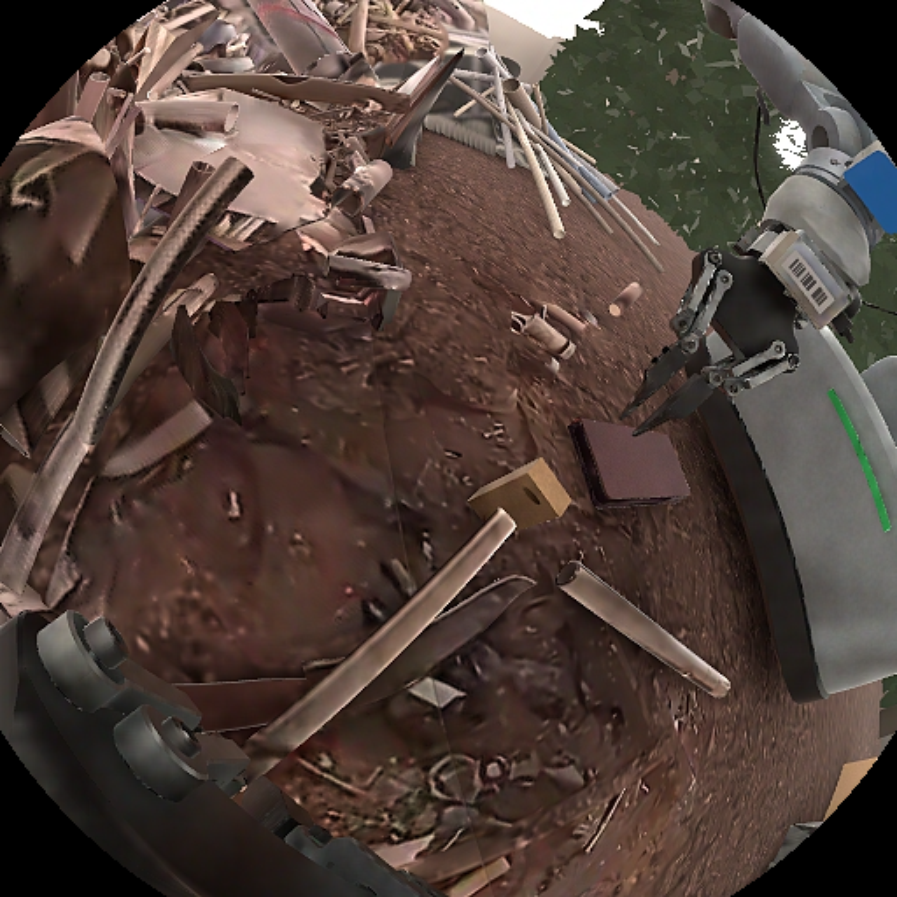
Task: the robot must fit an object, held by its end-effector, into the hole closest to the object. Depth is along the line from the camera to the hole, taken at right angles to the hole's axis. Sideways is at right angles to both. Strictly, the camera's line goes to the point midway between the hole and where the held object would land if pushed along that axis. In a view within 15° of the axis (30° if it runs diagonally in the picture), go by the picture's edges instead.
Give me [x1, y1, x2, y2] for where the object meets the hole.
[430, 410, 610, 590]
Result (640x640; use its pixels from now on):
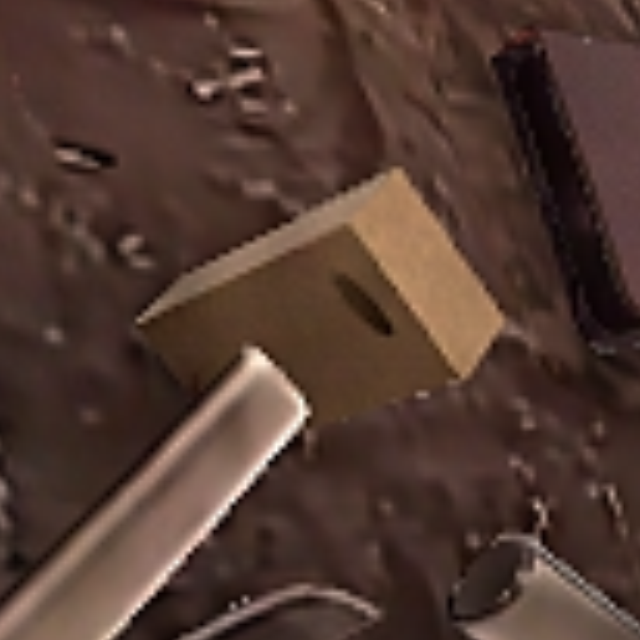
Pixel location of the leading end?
(277, 380)
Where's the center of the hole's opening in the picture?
(362, 304)
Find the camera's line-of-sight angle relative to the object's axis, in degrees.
51°
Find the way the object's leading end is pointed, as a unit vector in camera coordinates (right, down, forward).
[0.62, -0.47, 0.63]
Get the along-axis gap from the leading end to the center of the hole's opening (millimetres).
19.4 mm
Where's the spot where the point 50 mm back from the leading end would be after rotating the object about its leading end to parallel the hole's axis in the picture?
(67, 612)
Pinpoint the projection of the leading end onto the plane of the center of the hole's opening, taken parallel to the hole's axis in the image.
(341, 305)
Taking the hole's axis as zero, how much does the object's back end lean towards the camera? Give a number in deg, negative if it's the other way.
1
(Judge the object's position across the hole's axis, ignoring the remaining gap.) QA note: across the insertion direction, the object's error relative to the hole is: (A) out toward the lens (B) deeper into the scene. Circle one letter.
B
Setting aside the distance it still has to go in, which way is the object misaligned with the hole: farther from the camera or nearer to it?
Farther
